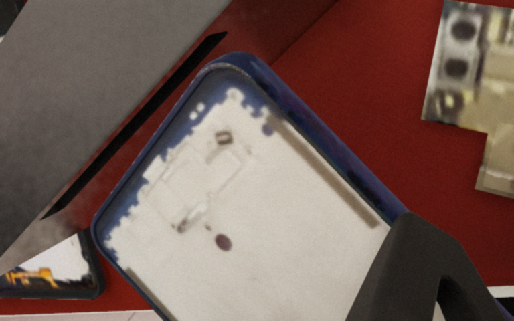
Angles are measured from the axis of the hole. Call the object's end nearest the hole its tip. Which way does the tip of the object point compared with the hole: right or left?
Left

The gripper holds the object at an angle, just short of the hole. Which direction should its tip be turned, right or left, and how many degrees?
Right, 5 degrees

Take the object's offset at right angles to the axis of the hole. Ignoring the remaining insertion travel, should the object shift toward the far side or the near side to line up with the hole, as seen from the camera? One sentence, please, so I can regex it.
It should shift toward the far side.

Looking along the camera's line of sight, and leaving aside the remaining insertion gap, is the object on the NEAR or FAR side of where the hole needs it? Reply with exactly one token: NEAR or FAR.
NEAR

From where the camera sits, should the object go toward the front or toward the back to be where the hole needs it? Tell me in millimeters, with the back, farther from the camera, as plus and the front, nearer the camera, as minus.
+7 mm

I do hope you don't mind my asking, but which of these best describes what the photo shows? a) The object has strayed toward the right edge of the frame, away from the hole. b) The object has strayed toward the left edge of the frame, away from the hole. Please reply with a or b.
a

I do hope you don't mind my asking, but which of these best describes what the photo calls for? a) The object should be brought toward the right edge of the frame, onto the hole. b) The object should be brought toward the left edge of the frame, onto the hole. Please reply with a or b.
b

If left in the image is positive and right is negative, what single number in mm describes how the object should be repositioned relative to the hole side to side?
+3 mm
